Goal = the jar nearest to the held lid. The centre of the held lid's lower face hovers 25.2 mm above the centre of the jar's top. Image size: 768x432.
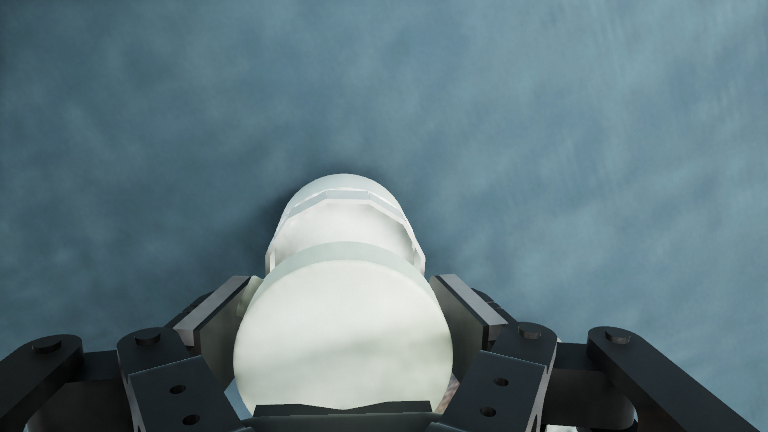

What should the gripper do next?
Move the held lid 1 mm right and 7 mm towards the camera. Then push it straight on.

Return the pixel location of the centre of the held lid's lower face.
(345, 333)

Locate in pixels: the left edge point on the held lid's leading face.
(245, 339)

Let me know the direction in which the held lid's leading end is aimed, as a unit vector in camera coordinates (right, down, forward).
[-0.07, -0.25, 0.96]

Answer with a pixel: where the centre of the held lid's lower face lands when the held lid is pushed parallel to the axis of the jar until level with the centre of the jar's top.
(343, 295)
